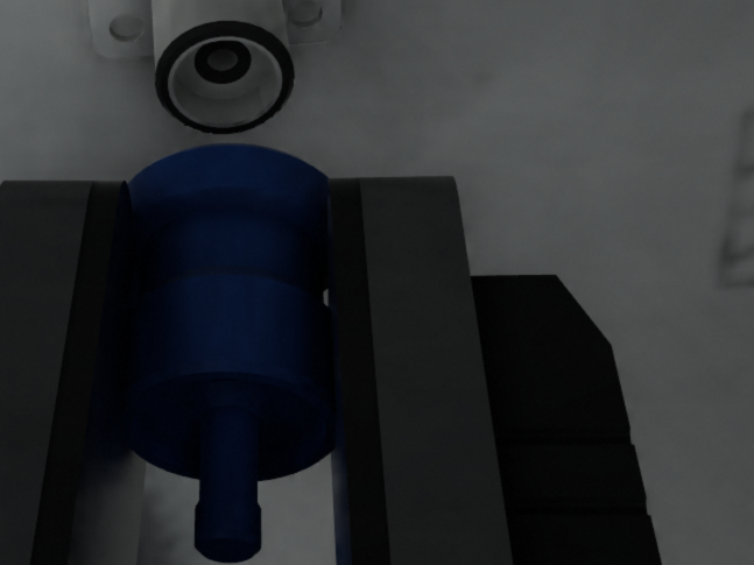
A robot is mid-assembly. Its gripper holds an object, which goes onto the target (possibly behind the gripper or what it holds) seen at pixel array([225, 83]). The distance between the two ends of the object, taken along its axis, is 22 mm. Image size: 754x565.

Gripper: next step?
Swing the object's rear end 5.2 degrees right and 11.6 degrees toward the camera, pivoting on its leading end. Move the object 5.7 mm toward the camera. Then push it straight on.
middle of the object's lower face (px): (231, 211)
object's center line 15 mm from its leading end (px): (229, 435)
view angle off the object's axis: 53.2 degrees
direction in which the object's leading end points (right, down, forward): [0.06, -0.74, 0.67]
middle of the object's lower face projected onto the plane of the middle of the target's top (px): (226, 156)
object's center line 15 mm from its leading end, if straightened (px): (250, 399)
